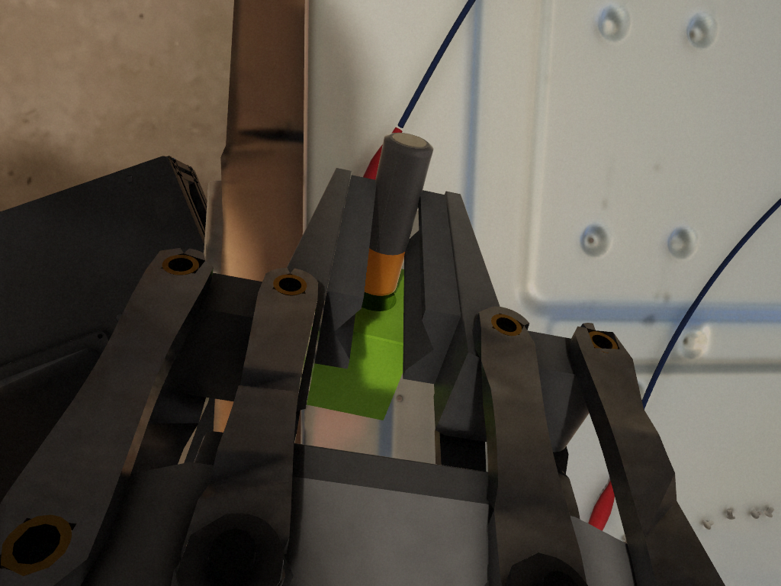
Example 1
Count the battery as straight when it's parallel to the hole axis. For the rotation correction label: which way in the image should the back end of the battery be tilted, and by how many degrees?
Right, 3°
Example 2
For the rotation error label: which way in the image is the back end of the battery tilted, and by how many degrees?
Left, 3°
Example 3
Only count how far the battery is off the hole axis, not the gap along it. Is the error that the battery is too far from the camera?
Yes
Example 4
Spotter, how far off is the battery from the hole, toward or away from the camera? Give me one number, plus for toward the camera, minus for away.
-2.2 mm
